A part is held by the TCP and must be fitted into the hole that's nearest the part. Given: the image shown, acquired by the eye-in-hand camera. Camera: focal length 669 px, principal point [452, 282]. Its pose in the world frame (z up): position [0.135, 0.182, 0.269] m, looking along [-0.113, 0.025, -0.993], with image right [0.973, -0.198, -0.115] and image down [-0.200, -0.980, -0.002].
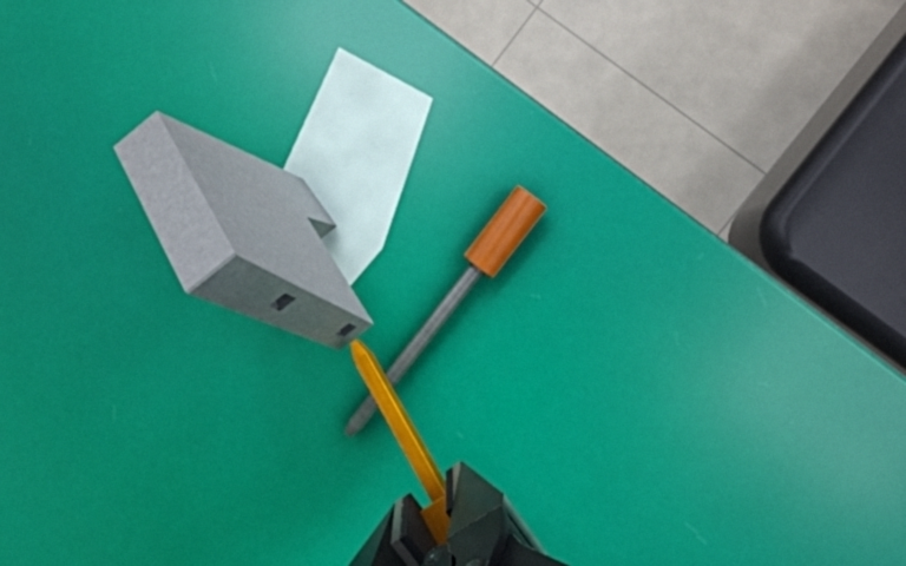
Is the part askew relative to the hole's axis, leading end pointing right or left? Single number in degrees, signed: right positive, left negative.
+2
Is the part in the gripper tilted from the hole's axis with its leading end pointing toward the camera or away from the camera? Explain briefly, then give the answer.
Leading end at [354, 341]
50 mm back along its center line: [435, 485]
If it were straight, that would be at [438, 480]
The difference has a component of 3.0 px away from the camera
At about 0.62 px/mm, that's 3.0 / 0.62 = 4.8 mm
Its back end leans asin(4.8 / 50) = 6° that way, so its leading end points toward the camera
Answer: toward
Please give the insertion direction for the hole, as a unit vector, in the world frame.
[-0.41, 0.85, -0.33]
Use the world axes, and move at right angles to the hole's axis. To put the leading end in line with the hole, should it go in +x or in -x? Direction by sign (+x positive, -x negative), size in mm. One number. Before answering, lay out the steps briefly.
Move right ≈ -0.5 mm, along [0.90, 0.34, -0.27]
Move away from the camera ≈ 0.1 mm, along [-0.12, -0.40, -0.91]
x: -0.5 × 0.9 + 0.1 × -0.12 = -0.5 mm
Answer: -0.5
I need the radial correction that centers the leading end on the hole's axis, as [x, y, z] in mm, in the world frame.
[-0.4, -0.2, 0.0]
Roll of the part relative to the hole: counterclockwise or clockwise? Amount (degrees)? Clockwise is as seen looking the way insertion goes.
Can't tell exactly from this view: probably between 14° clockwise and 20° counterclockwise. I'd look again from closer, or from another side.
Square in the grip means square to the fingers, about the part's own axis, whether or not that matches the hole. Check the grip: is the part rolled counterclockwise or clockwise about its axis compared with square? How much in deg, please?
Hard to tell from this view: probably between 3° clockwise and 31° counterclockwise. I'd look again from closer, or from another side.
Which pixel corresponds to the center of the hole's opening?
[345, 330]
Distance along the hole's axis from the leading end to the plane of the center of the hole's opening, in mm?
4.7 mm
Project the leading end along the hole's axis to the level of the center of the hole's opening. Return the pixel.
[347, 329]
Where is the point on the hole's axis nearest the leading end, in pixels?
[353, 342]
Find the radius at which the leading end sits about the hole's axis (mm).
0.5 mm
